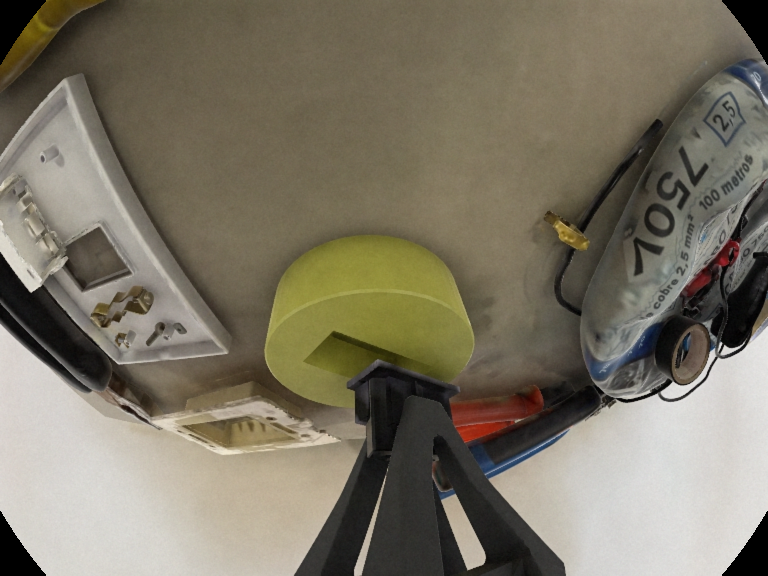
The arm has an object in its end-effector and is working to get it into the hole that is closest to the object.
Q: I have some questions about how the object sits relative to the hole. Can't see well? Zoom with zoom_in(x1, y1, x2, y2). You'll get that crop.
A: zoom_in(220, 250, 520, 550)
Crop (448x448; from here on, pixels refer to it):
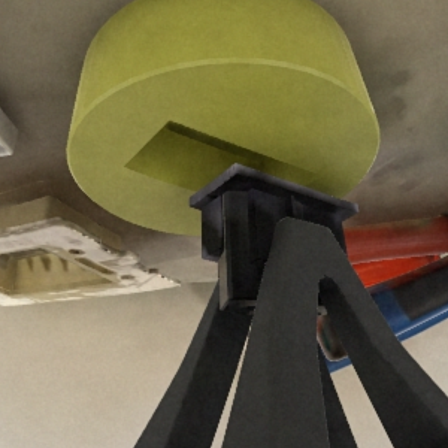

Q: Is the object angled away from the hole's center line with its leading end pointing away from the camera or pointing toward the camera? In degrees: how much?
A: 0°

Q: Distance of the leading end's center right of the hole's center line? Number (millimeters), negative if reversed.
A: 12

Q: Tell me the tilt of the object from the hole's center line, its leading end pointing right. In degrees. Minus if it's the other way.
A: 1

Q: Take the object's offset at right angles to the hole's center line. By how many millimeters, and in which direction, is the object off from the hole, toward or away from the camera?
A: 9 mm away from the camera

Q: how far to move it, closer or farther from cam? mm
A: closer, 9 mm
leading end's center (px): (277, 202)
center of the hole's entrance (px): (225, 173)
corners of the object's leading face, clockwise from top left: (187, 197), (236, 161), (357, 203), (307, 232)
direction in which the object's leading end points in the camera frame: [-0.08, -0.68, 0.72]
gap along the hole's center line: 5 mm
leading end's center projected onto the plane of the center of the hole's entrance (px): (275, 186)
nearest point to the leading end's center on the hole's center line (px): (226, 191)
